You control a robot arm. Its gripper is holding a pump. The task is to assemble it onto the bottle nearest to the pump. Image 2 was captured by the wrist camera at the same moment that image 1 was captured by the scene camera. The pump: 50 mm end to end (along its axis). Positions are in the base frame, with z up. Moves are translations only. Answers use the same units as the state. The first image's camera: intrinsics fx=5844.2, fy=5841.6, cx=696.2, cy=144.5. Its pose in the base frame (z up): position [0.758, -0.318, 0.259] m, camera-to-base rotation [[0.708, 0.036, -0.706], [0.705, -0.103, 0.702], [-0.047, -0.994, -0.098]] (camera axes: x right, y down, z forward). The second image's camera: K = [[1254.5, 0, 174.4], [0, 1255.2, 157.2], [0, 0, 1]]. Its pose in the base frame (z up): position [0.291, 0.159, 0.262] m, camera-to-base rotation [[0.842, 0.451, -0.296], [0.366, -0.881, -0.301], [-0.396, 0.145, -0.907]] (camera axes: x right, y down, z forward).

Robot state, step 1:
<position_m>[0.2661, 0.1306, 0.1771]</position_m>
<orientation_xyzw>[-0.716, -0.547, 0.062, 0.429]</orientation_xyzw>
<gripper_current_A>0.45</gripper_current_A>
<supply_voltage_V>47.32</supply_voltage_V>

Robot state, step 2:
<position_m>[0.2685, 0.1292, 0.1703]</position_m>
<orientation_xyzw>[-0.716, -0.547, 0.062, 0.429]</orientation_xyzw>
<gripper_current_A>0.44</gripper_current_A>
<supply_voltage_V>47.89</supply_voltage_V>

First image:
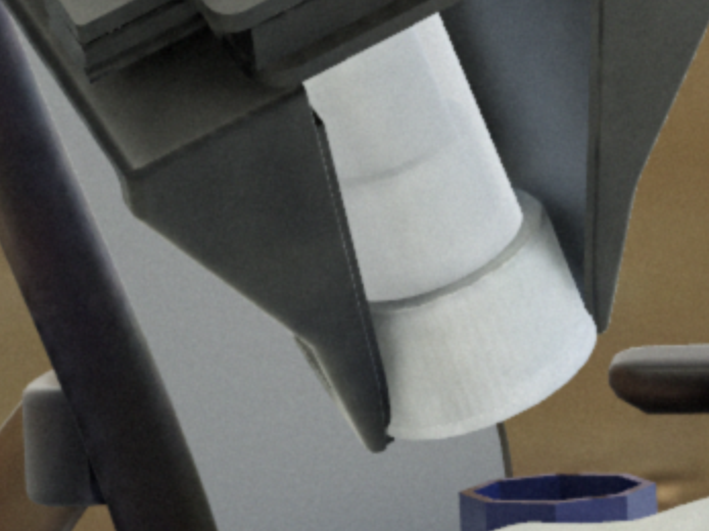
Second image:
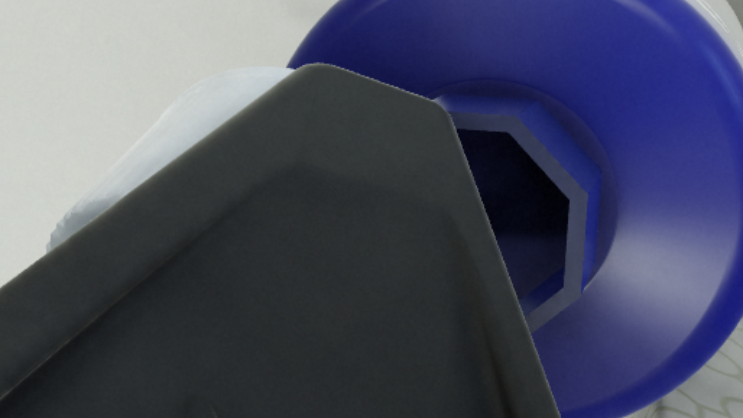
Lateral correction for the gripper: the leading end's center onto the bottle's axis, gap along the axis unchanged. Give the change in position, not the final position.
[0.0099, 0.0014, 0.0000]

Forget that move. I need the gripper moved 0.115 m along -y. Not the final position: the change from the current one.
[0.0000, -0.1150, 0.0000]

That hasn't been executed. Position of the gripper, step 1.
[0.2661, 0.1306, 0.1771]
